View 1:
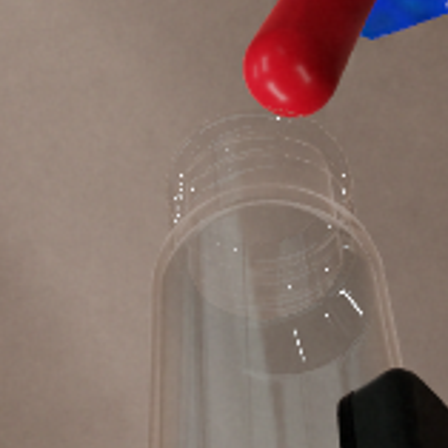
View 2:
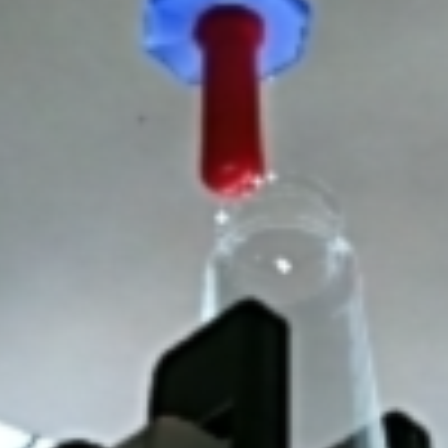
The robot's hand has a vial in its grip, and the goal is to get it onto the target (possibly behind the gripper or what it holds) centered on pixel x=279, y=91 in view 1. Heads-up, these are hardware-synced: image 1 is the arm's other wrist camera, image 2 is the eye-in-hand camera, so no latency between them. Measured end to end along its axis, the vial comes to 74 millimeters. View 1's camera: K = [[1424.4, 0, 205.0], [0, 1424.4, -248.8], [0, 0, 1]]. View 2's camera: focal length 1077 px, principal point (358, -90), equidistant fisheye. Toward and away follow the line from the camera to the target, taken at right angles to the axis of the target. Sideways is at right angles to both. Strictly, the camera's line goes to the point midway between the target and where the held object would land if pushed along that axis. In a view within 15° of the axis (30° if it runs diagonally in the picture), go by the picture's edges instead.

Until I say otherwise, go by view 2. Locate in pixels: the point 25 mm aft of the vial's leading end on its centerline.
(283, 303)
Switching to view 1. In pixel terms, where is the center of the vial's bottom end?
(258, 181)
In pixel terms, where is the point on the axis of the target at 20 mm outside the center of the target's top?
(227, 185)
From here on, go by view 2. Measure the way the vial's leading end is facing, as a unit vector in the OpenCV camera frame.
[-0.08, -0.31, 0.95]
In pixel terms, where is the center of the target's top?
(232, 190)
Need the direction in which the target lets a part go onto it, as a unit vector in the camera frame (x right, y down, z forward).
[-0.09, -0.64, 0.76]
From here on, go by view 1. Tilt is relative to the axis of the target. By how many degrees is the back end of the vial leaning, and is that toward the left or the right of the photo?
20°, toward the right.
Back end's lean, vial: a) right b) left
a
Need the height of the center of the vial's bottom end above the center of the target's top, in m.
0.0073 m
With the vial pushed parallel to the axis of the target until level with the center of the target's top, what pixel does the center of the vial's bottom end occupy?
(275, 147)
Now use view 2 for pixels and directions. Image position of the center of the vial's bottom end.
(280, 219)
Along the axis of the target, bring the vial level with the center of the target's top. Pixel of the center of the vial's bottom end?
(278, 188)
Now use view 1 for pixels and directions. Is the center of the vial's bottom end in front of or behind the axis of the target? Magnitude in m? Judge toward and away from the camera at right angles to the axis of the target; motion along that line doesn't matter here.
Behind, 0.0083 m
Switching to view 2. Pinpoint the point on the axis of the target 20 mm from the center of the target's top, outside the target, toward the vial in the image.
(234, 280)
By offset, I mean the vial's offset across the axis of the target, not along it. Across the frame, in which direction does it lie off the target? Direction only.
right
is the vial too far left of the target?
no
